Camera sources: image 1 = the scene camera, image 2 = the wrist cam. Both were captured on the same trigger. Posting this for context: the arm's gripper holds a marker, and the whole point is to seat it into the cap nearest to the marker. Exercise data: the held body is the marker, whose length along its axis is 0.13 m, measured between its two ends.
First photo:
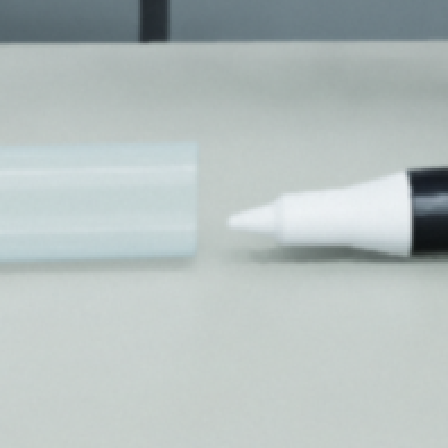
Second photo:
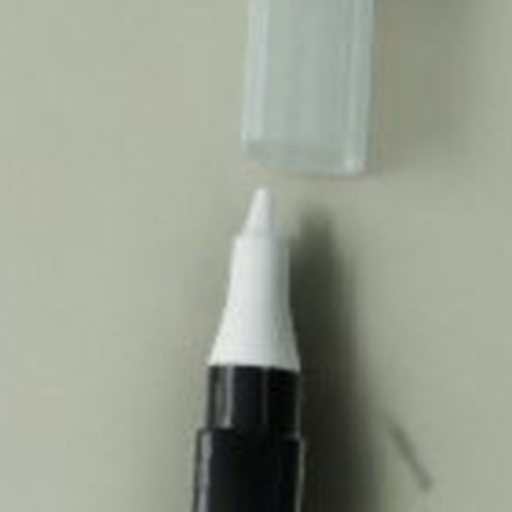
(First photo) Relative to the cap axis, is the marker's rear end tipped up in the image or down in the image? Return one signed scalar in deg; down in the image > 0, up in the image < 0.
-1
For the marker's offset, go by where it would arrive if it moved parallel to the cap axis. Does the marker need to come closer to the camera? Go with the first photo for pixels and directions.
No.
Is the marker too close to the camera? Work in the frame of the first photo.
Yes.
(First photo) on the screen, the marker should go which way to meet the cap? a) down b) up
b
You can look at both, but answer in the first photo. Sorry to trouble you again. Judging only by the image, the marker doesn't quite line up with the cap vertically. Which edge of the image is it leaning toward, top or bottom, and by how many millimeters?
Bottom, 2.4 mm
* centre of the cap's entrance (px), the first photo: (197, 198)
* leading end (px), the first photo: (225, 222)
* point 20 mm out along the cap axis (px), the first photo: (402, 193)
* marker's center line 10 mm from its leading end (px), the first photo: (330, 217)
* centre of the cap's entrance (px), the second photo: (303, 157)
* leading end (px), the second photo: (264, 187)
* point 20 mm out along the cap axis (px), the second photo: (288, 370)
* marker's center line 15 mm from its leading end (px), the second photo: (256, 343)
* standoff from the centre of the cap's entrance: 2.7 mm
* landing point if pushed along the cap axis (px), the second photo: (266, 160)
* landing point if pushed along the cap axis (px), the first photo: (196, 223)
